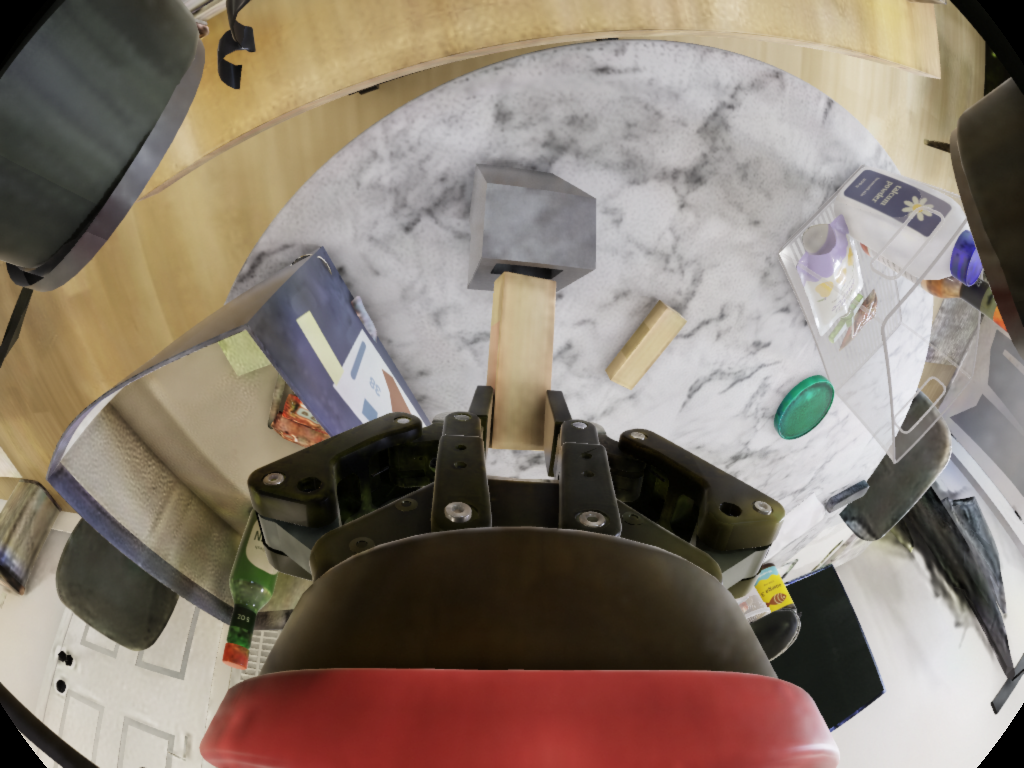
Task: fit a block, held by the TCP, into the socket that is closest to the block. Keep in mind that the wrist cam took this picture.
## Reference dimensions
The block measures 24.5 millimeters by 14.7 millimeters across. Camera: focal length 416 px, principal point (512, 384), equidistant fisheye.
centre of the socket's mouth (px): (525, 271)
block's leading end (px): (525, 280)
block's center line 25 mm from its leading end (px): (521, 334)
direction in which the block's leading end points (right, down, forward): [0.07, -0.99, 0.10]
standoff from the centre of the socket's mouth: 4.4 mm
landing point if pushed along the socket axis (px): (525, 271)
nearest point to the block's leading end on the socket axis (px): (525, 280)

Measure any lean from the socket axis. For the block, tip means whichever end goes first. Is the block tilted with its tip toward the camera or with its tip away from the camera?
It's tilted 7° with its tip away from the camera.

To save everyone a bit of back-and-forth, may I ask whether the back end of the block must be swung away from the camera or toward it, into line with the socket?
Away

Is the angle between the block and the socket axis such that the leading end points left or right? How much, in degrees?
1° right

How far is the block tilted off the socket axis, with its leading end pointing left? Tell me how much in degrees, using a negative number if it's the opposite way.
-1

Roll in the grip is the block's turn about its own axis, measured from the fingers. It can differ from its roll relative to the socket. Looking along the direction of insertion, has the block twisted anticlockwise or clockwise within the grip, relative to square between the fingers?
clockwise

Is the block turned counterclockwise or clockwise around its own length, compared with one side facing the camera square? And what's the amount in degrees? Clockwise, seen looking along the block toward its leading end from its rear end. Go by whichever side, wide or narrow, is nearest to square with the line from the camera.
20° clockwise

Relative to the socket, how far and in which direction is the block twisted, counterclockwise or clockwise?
It's twisted 8° clockwise.

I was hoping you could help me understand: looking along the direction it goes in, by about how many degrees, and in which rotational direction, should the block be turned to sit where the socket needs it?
8° counterclockwise

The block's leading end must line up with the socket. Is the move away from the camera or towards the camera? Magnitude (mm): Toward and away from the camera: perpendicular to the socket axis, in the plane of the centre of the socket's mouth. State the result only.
0.6 mm away

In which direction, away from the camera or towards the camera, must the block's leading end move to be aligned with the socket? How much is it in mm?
0.6 mm away
